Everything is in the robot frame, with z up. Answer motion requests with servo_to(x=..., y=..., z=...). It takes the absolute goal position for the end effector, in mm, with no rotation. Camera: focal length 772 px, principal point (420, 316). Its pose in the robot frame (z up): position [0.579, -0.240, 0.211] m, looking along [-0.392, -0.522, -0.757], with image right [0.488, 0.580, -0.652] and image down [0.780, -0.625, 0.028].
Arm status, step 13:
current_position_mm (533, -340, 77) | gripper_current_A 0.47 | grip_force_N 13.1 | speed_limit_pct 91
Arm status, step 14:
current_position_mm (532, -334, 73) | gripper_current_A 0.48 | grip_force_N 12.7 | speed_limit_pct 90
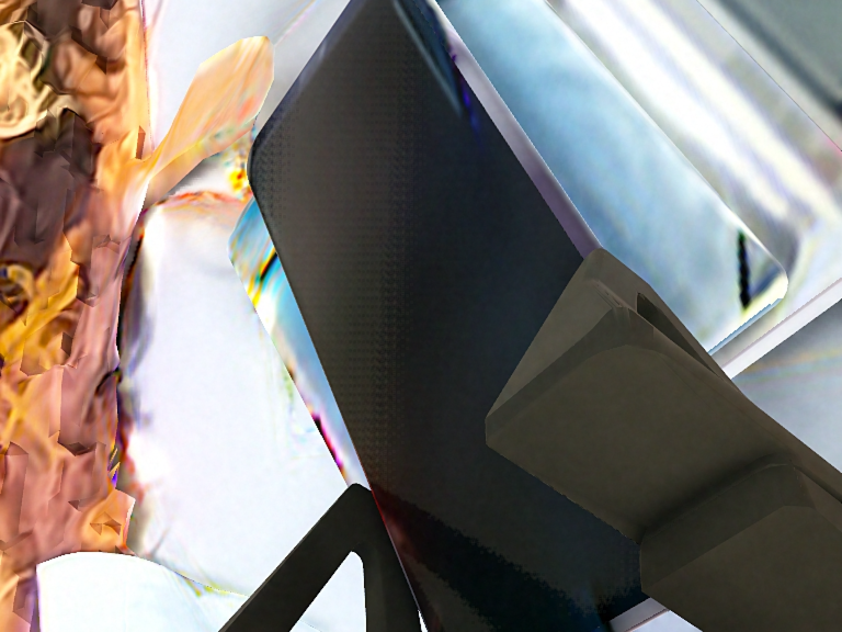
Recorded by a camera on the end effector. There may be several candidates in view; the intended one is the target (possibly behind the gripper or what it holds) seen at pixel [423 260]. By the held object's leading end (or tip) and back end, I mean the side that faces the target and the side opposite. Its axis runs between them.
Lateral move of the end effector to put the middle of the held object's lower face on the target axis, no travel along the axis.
servo_to(x=509, y=-348, z=73)
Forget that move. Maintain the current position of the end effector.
servo_to(x=532, y=-334, z=73)
